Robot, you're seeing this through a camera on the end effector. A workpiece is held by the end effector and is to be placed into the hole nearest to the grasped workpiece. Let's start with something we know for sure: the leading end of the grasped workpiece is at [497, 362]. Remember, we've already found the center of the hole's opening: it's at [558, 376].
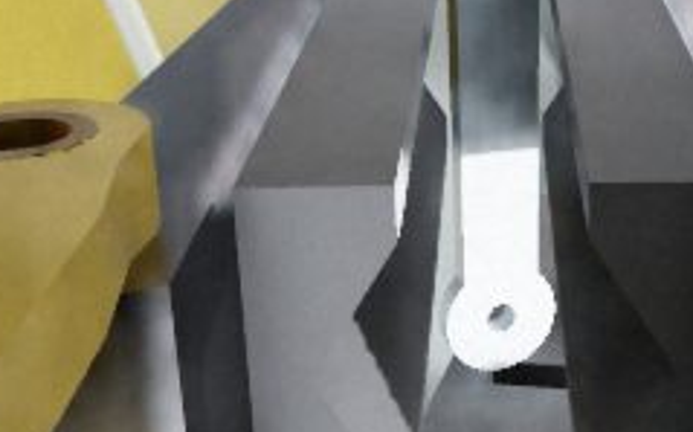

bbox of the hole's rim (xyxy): [483, 360, 632, 393]
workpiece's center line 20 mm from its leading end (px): [495, 182]
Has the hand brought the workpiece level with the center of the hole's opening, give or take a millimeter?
yes
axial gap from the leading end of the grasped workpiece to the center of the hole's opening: 0.0002 m
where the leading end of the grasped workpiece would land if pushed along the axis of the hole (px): [497, 364]
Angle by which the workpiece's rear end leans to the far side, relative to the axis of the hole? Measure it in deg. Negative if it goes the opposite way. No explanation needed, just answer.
-4
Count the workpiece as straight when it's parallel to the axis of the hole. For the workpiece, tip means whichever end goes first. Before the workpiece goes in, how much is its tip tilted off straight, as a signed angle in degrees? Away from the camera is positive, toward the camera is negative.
+4°
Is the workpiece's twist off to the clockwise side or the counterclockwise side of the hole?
counterclockwise
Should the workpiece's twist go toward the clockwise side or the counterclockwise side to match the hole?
clockwise
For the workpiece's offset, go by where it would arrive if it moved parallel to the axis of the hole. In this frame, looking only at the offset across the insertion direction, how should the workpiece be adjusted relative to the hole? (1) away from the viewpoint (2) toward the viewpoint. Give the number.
2
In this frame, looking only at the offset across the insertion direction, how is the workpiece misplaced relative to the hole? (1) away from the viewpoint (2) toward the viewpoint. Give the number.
1
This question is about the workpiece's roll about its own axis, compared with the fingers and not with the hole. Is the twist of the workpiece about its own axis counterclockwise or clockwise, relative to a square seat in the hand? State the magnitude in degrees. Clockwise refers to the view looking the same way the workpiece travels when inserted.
22 deg counterclockwise
